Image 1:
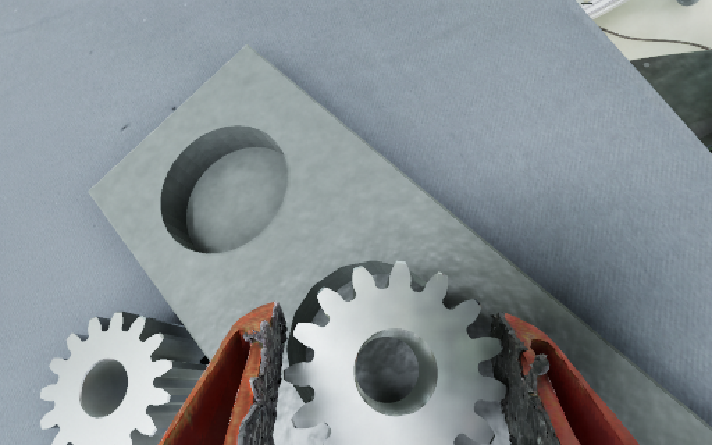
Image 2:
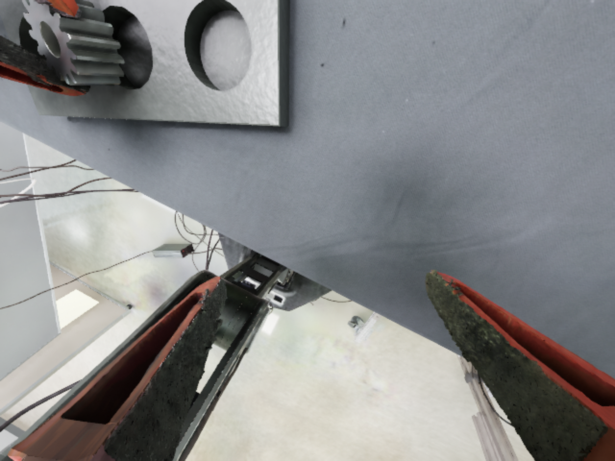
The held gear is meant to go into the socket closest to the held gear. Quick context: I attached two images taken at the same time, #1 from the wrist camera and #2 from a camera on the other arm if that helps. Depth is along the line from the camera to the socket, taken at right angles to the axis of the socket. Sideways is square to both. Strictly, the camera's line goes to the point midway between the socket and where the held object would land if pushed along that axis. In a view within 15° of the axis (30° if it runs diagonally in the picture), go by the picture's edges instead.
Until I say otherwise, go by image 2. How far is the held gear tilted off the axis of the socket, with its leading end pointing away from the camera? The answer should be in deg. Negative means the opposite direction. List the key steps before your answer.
If it were straight, the held gear would be seen about 51° from end-on
It's seen about 62° from end-on
Its back end leans 62 - 51 = 11° farther from the camera, so its leading end points closer to the camera
Answer: -11
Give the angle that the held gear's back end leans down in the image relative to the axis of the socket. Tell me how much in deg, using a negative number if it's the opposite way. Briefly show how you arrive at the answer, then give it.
Leading end at x=101, y=46
20 mm back along its center line: x=61, y=41
If it were straight, that would be at x=64, y=35
The difference has a component of 7.6 px down in the image
At about 2.18 px/mm, that's 7.6 / 2.18 = 3.5 mm
Its back end leans asin(3.5 / 20) = 10° that way, so its leading end points up in the image
Answer: +10
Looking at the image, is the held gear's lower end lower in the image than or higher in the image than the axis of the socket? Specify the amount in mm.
lower, 2.1 mm
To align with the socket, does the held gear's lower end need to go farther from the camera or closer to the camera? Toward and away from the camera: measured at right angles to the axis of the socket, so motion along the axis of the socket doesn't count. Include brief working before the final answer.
Image 2: leading end at x=101, y=46, socket at x=123, y=50
Image 1: leading end at x=386, y=369, socket at x=368, y=344
Let g be the gap along the axis, d the offset away from image 2's camera, and s the offset downward in image 2
s ≈ 2.1 mm
In image 2 it looks 11.2 mm out along the axis: 0.74 g + 0.67 d = 11.2
In image 1 it looks -6.5 mm out along the axis: 0.24 g - 0.8 d - 0.56 s = -6.5
Solving: g = 7.2 mm, d = 8.8 mm
Answer: closer
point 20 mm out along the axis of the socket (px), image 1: x=348, y=335
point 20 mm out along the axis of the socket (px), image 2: x=90, y=39
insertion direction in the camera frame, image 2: [0.24, -0.39, 0.89]
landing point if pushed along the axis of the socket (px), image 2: x=112, y=50
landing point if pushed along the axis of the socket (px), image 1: x=391, y=370
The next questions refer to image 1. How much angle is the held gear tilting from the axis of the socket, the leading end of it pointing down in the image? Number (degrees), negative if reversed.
-4
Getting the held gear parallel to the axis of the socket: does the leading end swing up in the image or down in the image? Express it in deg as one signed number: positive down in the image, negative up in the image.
+4
